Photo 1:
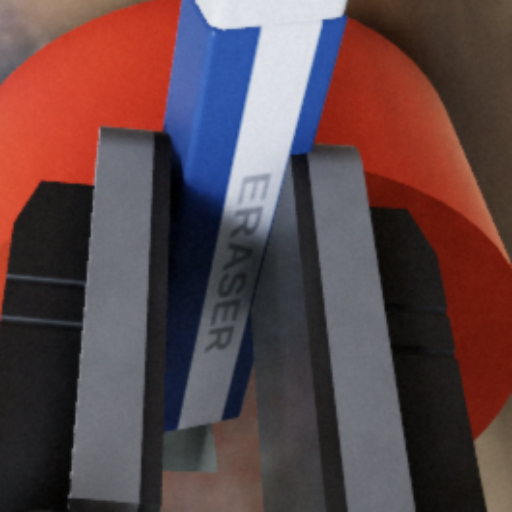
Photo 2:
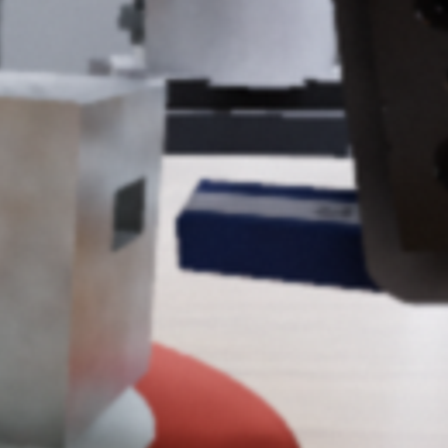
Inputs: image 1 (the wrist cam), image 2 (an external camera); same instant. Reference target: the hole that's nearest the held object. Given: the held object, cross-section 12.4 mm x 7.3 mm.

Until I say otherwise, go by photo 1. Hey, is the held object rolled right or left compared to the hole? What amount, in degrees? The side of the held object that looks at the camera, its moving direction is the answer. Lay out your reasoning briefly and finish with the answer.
Across its leading end, its midline runs from [131, 412] to [230, 393]
Matched to the hole, that would run from [129, 401] to [233, 404]
So it's rolled about 15° right
Final answer: right, 15°
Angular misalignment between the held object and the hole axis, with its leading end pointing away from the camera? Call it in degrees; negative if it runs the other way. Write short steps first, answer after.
If it were straight, the held object would be seen about 38° from end-on
It's seen about 36° from end-on
Its rear end leans 38 - 36 = 2° towards the camera, so its leading end points away from the camera
Final answer: +2
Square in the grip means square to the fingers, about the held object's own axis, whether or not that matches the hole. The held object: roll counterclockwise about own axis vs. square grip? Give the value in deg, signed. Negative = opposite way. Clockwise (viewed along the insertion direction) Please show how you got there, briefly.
Across its leading end, its midline runs from [131, 412] to [230, 393]
Square in the fingers, that would run from [129, 399] to [233, 406]
So it's rolled about 17° counterclockwise
Final answer: +17
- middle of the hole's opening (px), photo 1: [160, 441]
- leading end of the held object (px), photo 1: [181, 403]
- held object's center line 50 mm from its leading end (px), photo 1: [250, 72]
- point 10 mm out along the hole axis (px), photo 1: [170, 391]
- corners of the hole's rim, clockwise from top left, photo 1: [106, 411], [211, 416], [217, 472], [107, 468]
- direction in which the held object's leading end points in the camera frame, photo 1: [-0.07, 0.75, 0.66]
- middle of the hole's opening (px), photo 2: [129, 213]
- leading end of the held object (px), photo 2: [188, 223]
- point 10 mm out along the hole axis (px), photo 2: [209, 223]
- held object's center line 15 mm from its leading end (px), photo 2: [319, 235]
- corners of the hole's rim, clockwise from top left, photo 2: [115, 190], [146, 175], [142, 234], [111, 254]
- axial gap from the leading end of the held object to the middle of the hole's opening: 7.8 mm
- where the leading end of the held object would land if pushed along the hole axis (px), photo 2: [125, 215]
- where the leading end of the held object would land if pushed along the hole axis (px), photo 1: [173, 442]
